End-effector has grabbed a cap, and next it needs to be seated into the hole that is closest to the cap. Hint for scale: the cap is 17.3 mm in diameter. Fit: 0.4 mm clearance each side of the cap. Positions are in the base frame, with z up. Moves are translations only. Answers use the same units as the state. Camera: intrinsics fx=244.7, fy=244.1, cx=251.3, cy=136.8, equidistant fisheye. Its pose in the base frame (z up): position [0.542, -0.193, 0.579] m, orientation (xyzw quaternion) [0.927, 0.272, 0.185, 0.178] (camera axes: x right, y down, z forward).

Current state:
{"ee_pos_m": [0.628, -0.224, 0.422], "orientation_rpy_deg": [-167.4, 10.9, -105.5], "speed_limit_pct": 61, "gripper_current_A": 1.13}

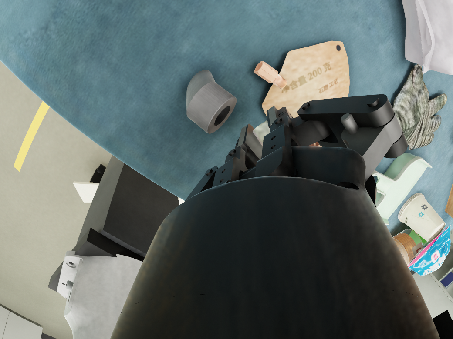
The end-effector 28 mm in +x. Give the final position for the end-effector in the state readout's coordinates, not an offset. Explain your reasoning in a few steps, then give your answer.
Now at [0.628, -0.224, 0.422]
Move by [0.028, 0.000, 0.000]
x: 0.628 + 0.028 = 0.656
y: -0.224 + 0.000 = -0.224
z: 0.422 + 0.000 = 0.422
Answer: [0.656, -0.224, 0.422]

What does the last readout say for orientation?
[-167.4, 10.9, -105.5]
